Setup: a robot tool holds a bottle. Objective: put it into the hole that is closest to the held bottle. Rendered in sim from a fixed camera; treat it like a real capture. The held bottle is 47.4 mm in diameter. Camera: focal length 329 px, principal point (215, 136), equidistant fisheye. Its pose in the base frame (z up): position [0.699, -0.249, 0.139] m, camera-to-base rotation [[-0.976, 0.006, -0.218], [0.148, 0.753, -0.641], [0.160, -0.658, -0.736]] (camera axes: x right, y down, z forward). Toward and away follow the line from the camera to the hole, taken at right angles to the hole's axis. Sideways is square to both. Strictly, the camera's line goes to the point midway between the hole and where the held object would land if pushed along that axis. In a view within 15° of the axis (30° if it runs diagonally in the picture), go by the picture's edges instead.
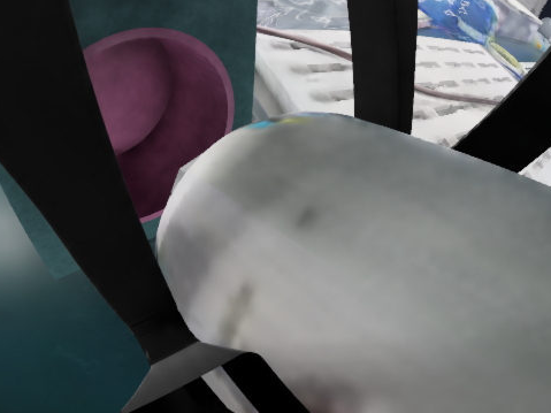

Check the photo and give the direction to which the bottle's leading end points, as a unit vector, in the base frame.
[0.38, -0.79, -0.47]

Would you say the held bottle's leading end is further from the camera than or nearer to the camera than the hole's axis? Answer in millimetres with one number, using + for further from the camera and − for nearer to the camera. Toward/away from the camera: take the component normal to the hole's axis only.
+4.2

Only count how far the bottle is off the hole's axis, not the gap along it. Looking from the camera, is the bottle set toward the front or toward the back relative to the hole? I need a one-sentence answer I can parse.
It is set toward the back.

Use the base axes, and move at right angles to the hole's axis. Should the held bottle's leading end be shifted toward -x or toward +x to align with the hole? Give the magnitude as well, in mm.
4.7 mm +x

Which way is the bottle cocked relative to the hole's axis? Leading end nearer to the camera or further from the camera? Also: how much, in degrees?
9.3 degrees further

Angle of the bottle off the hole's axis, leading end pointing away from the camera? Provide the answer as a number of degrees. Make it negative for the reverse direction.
+9.3

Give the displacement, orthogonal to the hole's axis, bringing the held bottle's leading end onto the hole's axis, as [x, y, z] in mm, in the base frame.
[4.7, 1.5, 2.0]

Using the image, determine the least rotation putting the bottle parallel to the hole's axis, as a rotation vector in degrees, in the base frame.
[-10, -4, -1]

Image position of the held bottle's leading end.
(212, 194)

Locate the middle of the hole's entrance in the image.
(143, 140)

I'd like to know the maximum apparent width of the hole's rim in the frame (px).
205

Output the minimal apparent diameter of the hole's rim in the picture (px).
165

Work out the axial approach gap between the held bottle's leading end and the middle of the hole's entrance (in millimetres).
24.1

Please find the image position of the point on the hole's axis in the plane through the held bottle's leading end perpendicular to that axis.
(192, 196)

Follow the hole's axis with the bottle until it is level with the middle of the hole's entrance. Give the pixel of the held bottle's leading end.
(161, 141)

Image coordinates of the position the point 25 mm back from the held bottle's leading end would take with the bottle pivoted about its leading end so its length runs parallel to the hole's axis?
(293, 275)
